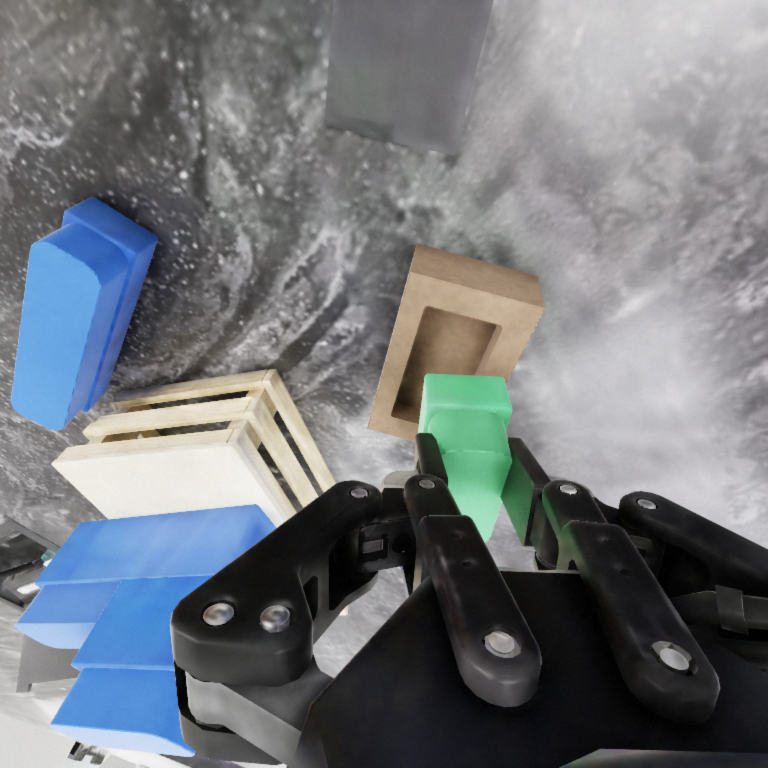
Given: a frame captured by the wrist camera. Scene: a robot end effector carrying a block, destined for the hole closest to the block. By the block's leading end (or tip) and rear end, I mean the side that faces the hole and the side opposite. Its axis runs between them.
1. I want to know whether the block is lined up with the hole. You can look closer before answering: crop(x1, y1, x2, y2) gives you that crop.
crop(240, 200, 610, 570)
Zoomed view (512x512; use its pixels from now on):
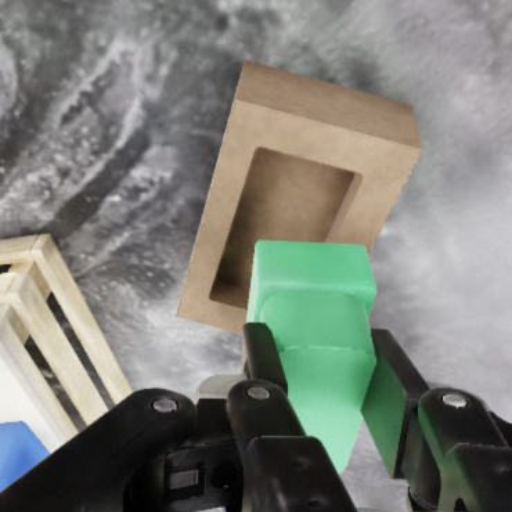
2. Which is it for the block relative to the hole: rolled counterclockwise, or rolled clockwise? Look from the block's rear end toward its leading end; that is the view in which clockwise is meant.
Counterclockwise
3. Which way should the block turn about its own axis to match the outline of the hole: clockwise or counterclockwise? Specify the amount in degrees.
Clockwise, 10°
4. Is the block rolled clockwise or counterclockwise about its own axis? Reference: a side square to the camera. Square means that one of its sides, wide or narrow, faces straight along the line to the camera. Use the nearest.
Clockwise
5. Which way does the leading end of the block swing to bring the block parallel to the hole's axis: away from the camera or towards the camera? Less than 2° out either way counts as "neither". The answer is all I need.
neither
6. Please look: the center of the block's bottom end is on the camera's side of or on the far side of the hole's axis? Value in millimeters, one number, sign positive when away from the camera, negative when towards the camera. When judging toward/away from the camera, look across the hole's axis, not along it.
17.8
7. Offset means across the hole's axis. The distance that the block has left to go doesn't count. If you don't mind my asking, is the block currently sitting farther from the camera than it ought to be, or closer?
farther
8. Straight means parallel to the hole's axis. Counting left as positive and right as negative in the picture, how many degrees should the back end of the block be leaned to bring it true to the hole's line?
7°
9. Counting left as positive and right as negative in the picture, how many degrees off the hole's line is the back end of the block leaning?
-7°
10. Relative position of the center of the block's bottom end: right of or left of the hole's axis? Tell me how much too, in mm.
Right, 7.3 mm
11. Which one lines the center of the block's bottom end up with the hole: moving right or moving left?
Left
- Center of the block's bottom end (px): [296, 319]
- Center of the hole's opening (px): [278, 243]
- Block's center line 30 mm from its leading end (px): [305, 396]
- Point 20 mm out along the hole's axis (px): [274, 285]
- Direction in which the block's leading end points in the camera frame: [0.03, -0.65, 0.76]
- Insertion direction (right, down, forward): [0.15, -0.63, 0.76]
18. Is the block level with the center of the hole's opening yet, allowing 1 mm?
No
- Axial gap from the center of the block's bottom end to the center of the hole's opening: 15.5 mm
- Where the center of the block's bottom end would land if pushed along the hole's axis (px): [298, 286]
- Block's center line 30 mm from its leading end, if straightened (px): [292, 394]
